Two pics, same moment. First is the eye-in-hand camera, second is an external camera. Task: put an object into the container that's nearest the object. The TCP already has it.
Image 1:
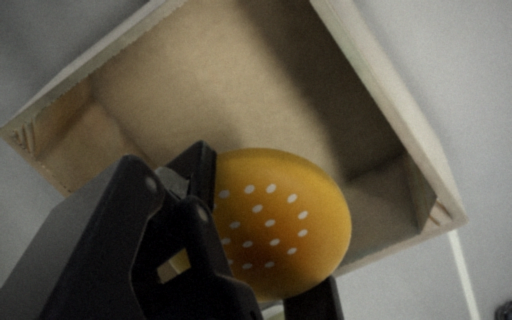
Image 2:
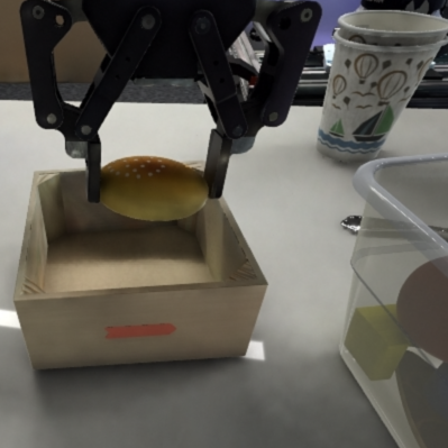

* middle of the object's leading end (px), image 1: (255, 222)
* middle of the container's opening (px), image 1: (230, 177)
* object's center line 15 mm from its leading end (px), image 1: (255, 250)
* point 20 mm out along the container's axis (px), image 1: (221, 209)
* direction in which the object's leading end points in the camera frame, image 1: [0.00, -0.56, 0.83]
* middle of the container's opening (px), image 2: (127, 216)
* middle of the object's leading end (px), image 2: (150, 193)
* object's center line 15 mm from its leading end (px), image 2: (152, 171)
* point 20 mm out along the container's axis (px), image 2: (127, 190)
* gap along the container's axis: 14.0 mm
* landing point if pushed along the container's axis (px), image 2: (149, 211)
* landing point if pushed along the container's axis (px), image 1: (259, 199)
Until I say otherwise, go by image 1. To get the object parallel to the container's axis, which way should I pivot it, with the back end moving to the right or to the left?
left
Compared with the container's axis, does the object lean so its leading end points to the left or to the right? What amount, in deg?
left, 7.0 degrees
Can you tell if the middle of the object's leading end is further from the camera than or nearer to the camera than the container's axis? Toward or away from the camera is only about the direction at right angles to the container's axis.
further
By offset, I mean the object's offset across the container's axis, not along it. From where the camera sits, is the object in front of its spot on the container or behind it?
behind
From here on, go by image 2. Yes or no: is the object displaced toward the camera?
No
